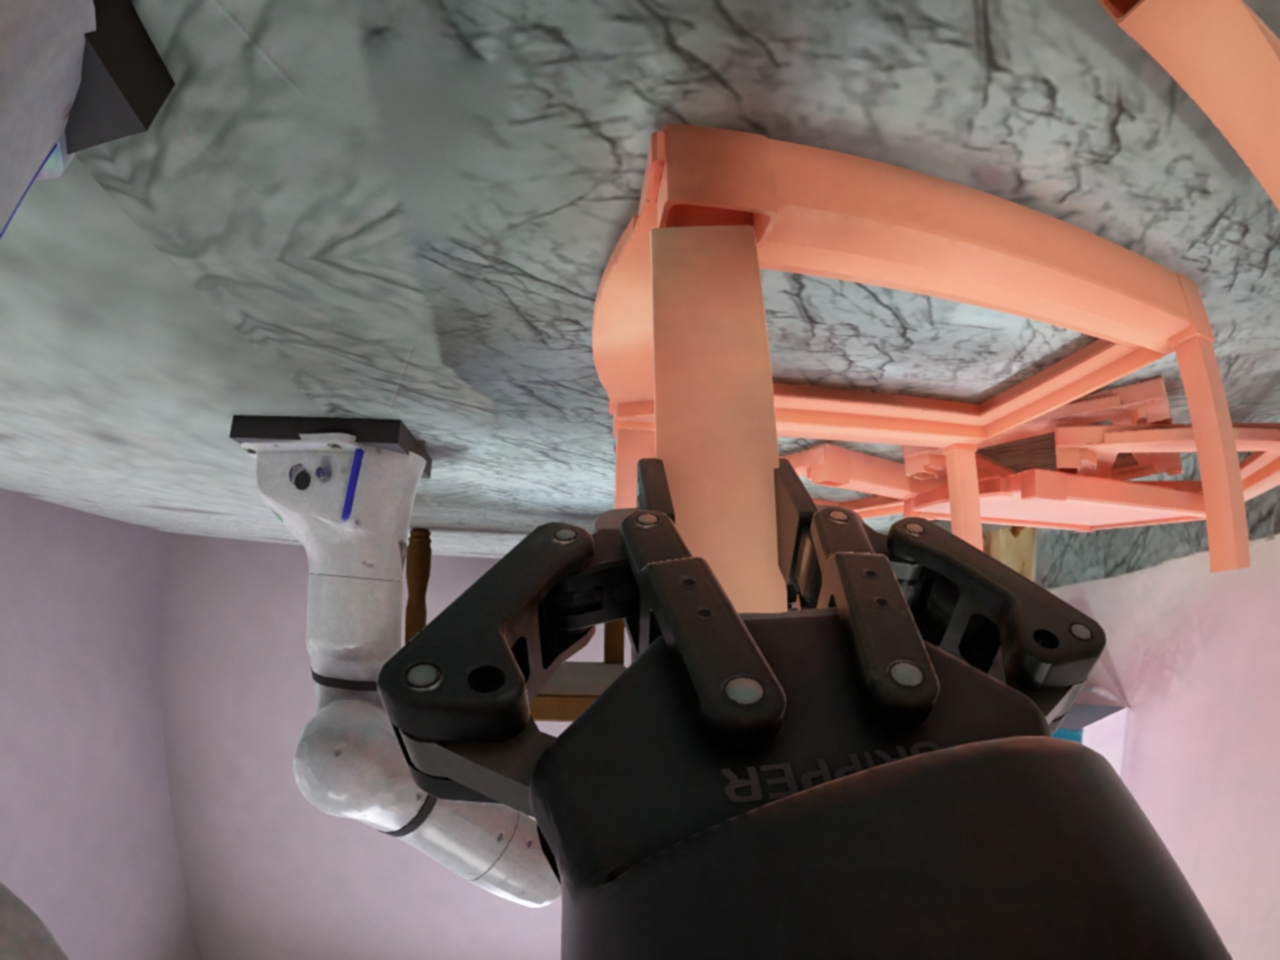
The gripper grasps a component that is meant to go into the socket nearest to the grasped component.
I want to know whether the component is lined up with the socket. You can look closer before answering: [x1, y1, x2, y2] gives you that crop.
[380, 70, 950, 640]
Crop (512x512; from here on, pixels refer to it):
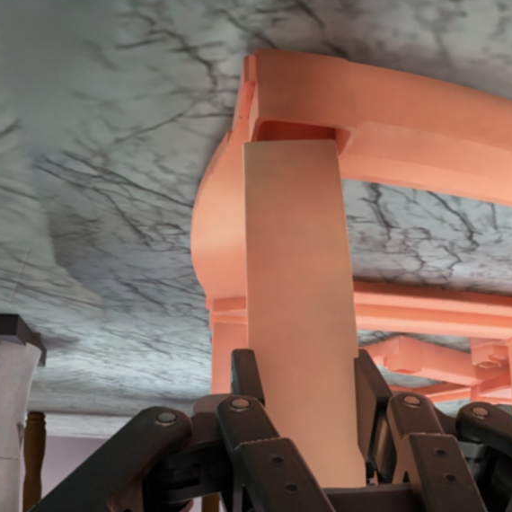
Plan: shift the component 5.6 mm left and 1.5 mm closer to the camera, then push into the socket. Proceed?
Not yet. That move goes the wrong way. Twist the component 11° clockwise, as seen from its rear end. Move the component 5.6 mm right and 1.5 mm closer to the camera. Then slide it straight in.
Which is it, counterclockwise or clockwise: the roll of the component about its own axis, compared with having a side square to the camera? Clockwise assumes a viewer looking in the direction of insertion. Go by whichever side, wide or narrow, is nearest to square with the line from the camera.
Clockwise
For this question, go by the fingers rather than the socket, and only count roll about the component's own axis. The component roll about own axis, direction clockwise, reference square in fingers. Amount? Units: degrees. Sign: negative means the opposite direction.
-8
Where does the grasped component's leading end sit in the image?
(289, 155)
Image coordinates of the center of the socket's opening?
(302, 139)
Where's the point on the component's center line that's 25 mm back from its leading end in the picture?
(293, 208)
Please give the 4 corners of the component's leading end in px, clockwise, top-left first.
(242, 142), (336, 139), (332, 168), (245, 171)
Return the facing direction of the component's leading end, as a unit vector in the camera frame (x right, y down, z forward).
[-0.01, -0.97, 0.23]
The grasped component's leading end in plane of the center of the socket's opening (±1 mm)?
No
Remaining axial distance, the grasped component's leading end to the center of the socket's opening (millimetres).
6.9 mm
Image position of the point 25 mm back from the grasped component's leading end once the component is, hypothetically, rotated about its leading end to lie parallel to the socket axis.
(291, 208)
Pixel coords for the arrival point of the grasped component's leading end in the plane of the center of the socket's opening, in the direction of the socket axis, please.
(288, 141)
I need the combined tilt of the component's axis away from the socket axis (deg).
2
